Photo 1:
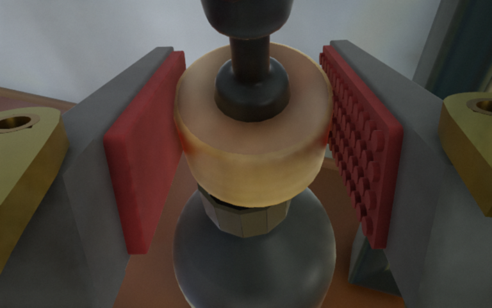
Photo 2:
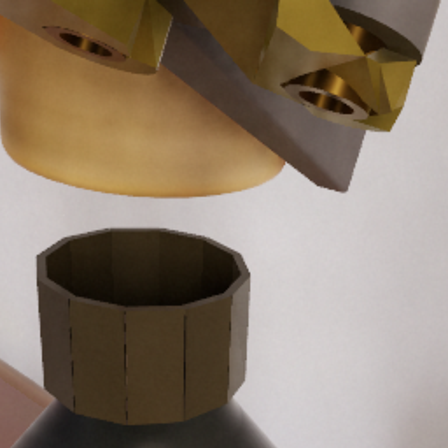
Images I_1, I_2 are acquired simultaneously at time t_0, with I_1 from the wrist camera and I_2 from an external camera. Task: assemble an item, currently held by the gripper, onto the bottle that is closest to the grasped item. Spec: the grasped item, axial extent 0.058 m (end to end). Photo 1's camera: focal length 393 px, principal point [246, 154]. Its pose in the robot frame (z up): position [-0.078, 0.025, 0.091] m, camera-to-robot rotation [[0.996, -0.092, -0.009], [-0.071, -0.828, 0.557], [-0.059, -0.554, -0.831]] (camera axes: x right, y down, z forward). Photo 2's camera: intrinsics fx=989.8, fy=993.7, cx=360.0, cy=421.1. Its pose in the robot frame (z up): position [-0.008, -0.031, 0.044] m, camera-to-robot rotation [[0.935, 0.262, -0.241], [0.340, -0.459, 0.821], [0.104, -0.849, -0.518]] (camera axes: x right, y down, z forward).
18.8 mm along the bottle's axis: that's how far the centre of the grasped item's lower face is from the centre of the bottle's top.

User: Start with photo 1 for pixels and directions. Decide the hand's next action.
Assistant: Move the item 3.9 mm left and 5.2 mm farther from the camera. Then slide it straight on.
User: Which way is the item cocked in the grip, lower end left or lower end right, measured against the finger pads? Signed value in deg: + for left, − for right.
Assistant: -0.4
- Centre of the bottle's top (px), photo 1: [243, 169]
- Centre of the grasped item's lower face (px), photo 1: [255, 148]
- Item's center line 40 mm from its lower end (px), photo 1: [249, 27]
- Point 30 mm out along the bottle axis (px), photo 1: [236, 108]
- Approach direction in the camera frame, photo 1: [0.06, 0.55, 0.83]
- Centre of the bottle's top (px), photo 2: [143, 265]
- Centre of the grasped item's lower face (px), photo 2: [148, 154]
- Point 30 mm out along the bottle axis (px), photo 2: [141, 56]
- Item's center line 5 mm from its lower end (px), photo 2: [148, 116]
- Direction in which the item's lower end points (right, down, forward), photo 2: [-0.12, 0.85, 0.51]
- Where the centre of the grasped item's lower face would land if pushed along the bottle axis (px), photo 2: [148, 283]
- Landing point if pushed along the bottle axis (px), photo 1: [257, 182]
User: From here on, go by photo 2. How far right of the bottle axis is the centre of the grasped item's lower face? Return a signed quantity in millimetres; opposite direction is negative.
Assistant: 0.7
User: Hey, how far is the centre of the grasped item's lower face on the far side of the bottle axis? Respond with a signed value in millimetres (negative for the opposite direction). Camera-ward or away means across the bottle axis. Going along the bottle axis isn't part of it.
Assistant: -6.4
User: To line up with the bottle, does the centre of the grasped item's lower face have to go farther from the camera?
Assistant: Yes
